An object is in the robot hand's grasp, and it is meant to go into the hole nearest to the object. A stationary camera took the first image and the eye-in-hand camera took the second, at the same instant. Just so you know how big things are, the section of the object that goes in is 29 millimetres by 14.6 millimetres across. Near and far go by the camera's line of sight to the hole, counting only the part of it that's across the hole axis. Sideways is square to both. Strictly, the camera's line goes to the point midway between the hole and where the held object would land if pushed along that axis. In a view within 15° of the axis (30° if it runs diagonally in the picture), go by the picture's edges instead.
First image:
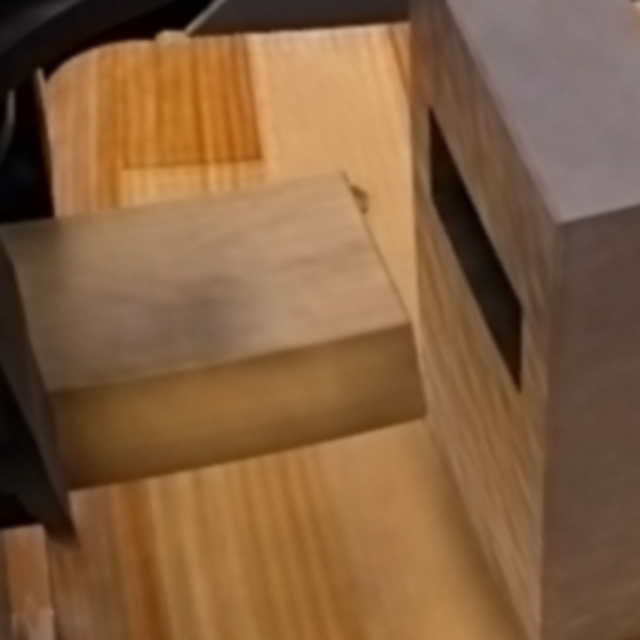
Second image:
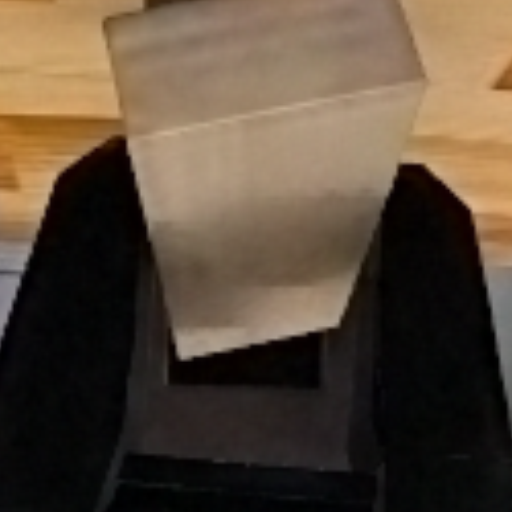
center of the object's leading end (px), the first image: [384, 288]
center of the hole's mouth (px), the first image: [471, 247]
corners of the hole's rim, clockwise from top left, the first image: [429, 102], [522, 307], [520, 397], [430, 198]
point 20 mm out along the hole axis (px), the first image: [295, 282]
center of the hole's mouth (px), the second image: [246, 343]
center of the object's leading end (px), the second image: [250, 305]
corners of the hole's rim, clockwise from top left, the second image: [166, 299], [328, 302], [328, 388], [162, 384]
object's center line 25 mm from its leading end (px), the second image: [254, 264]
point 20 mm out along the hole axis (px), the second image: [248, 317]
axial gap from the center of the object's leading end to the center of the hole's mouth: 10.1 mm
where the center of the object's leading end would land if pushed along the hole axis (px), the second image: [249, 319]
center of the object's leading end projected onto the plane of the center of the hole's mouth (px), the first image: [469, 269]
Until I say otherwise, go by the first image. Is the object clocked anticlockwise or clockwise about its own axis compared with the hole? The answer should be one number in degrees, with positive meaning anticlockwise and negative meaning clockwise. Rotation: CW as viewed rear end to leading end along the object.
14
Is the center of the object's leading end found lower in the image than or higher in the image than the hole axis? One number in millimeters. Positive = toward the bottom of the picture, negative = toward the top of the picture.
2.4
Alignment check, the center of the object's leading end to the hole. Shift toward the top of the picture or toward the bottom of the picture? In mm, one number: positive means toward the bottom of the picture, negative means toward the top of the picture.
-2.4
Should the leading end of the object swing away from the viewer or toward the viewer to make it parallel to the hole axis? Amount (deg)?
0 degrees
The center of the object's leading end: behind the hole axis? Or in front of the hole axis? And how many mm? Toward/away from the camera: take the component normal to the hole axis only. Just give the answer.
3.9 mm behind
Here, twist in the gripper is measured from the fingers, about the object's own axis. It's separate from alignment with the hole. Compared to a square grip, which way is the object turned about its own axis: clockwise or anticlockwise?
anticlockwise
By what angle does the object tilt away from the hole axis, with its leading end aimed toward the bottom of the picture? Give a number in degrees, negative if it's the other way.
0
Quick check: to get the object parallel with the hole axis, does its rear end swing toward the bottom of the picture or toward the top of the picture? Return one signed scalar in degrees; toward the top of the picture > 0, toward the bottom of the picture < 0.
0
